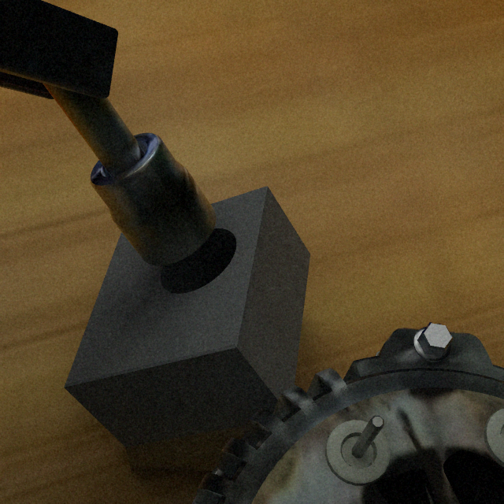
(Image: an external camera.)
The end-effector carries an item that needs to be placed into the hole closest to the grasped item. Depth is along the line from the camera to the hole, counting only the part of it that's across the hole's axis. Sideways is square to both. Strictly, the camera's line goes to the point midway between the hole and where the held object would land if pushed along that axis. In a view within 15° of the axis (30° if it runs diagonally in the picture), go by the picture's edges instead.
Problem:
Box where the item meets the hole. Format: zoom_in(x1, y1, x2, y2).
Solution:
zoom_in(30, 60, 300, 330)
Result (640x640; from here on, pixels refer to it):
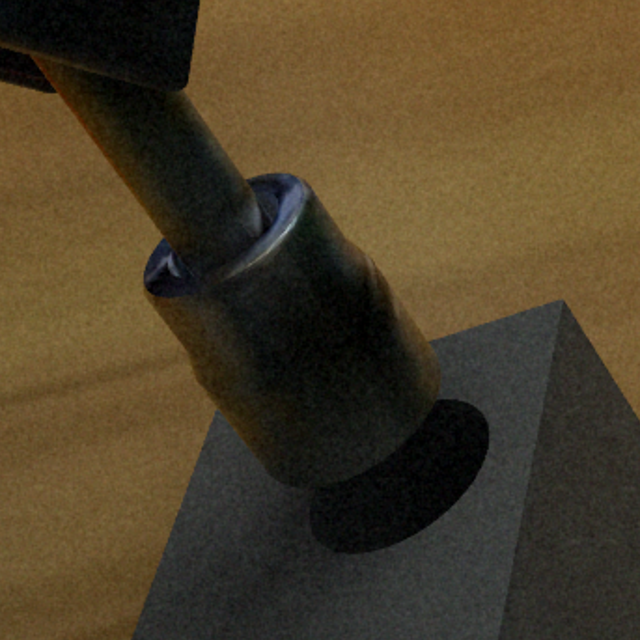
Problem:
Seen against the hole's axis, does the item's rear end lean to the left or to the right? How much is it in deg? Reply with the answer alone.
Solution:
right, 1°
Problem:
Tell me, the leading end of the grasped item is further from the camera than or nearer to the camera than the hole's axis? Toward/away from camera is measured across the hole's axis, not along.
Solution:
further
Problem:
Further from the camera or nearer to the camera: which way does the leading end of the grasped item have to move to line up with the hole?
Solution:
nearer
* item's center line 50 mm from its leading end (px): [166, 155]
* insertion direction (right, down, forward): [0.46, 0.68, 0.57]
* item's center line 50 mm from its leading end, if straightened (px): [162, 159]
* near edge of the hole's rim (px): [434, 521]
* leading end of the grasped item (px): [354, 415]
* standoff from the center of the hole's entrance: 11.8 mm
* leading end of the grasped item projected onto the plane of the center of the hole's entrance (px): [393, 468]
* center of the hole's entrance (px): [398, 474]
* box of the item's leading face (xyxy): [266, 344, 443, 491]
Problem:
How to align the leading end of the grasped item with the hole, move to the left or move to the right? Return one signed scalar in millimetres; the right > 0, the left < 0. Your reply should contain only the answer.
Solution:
0.0
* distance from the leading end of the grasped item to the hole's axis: 1.9 mm
